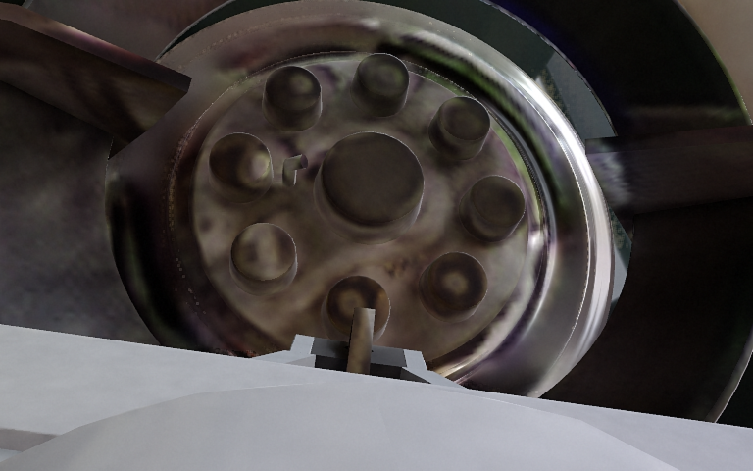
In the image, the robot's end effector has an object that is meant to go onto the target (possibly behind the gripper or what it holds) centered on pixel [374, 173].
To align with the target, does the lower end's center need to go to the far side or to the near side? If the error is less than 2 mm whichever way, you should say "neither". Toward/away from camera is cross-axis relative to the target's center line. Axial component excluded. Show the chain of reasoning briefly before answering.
Lower end at [373, 198], target at [374, 173]
Gap along the axis ≈ 9.1 mm
Pushed straight on, it lands at [369, 209]
Its miss has a component of 35.3 px to the near side
Scale that way ≈ 2.25 px/mm
Offset = 35.3 / 2.25 = 15.7 mm
So: Far side

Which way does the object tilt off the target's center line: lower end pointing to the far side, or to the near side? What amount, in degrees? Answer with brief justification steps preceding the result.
Lower end at [373, 198]
50 mm back along its center line: [388, 124]
If it were straight, that would be at [399, 123]
The difference has a component of 4.9 px to the near side
At about 2.79 px/mm, that's 4.9 / 2.79 = 1.8 mm
Its top leans asin(1.8 / 50) = 2° that way, so its lower end points to the far side
So: 2 deg to the far side
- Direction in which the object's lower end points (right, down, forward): [-0.09, 0.38, 0.92]
